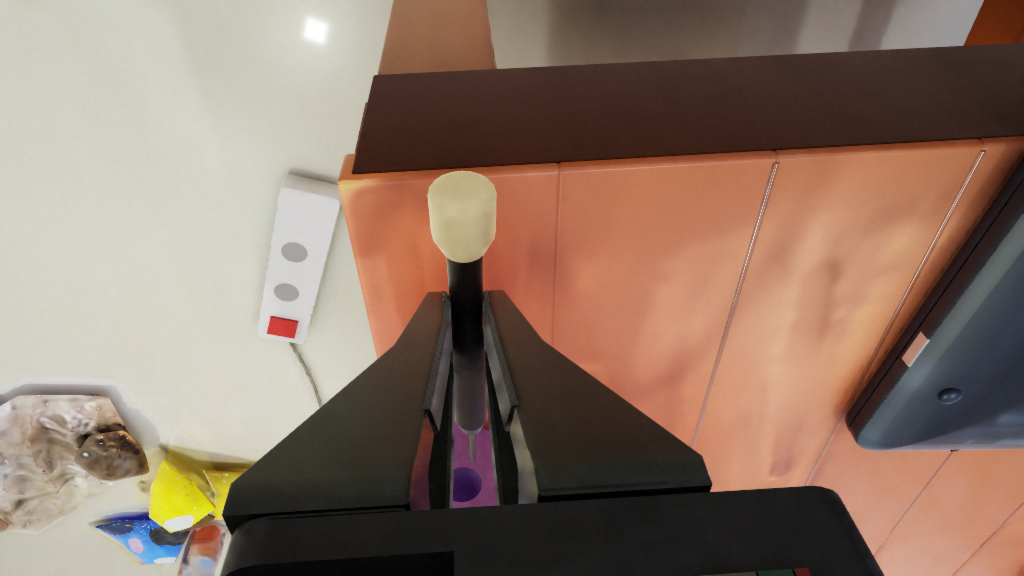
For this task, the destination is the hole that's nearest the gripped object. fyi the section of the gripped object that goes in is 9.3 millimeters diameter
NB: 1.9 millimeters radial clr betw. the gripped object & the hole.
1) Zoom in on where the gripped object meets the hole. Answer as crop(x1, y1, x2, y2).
crop(400, 380, 570, 550)
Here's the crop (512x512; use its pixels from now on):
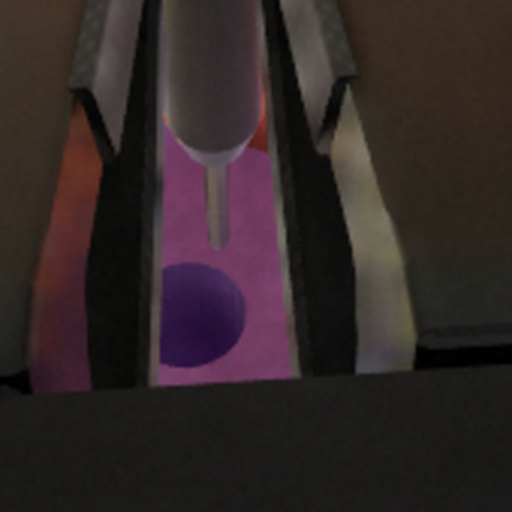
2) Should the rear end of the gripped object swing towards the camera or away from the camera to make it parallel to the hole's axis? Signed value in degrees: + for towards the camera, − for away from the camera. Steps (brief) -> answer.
If it were straight, the gripped object would be seen about 34° from end-on
It's seen about 26° from end-on
Its rear end leans 34 - 26 = 8° towards the camera, so its leading end points away from the camera
So: -8
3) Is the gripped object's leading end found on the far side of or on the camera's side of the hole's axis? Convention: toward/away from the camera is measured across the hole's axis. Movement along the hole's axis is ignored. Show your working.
Leading end at (219, 249), hole at (187, 313)
Gap along the axis ≈ 14.1 mm
Pushed straight in, it lands at (221, 323)
Its miss has a component of 11.6 px towards the camera
Scale that way ≈ 8.03 px/mm
Offset = 11.6 / 8.03 = 1.4 mm
So: camera's side
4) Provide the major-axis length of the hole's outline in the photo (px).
119 px
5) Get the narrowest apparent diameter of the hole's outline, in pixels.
104 px
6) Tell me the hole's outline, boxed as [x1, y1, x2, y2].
[128, 262, 247, 367]
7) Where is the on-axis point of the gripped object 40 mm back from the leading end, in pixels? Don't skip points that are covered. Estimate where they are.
(211, 46)
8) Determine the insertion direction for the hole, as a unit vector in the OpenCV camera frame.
[-0.02, 0.76, 0.65]
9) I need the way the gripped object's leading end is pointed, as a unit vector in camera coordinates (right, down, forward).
[-0.03, 0.66, 0.75]
